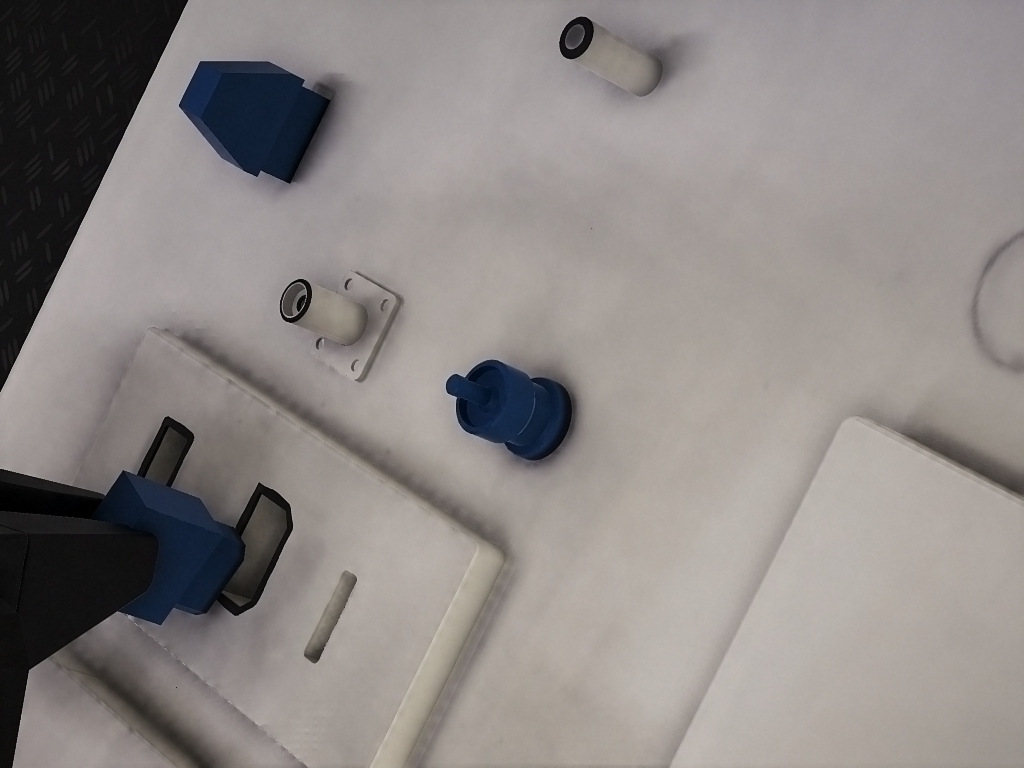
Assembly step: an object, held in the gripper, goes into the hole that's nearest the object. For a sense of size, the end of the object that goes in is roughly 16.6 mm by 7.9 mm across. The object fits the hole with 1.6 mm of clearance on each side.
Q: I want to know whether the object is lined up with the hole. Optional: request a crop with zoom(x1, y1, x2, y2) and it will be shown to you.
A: zoom(90, 440, 380, 730)
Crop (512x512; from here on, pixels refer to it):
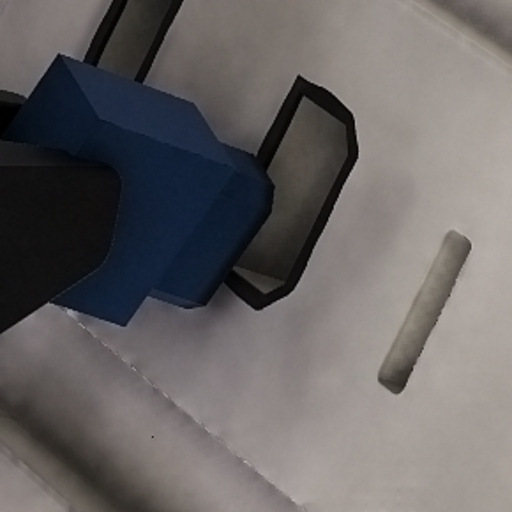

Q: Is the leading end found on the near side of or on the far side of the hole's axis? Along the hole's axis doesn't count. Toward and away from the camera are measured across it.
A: far side

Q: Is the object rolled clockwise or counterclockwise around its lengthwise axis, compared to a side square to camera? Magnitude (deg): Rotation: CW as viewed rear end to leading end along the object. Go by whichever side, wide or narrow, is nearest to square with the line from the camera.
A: 25° clockwise

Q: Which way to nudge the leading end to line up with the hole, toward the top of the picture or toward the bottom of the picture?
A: up

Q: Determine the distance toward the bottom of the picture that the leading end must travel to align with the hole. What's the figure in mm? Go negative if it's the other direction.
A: -6.0

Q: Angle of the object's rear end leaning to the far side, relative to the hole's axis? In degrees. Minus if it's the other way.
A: 1

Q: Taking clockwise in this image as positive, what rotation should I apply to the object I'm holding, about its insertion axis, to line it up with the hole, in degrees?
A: -14°

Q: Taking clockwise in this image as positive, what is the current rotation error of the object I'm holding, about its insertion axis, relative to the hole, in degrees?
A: +14°

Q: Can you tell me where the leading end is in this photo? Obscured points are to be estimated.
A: [224, 237]

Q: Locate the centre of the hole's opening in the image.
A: [287, 197]

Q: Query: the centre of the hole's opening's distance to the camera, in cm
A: 52.7 cm

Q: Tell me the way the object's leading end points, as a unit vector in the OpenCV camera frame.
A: [0.69, 0.31, 0.65]

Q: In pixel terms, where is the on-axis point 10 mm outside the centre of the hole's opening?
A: [214, 172]

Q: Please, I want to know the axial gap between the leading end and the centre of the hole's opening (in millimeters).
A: 2.0

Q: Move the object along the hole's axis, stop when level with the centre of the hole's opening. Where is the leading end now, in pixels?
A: [239, 242]

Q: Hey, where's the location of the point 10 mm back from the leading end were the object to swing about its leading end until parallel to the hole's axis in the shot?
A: [151, 213]
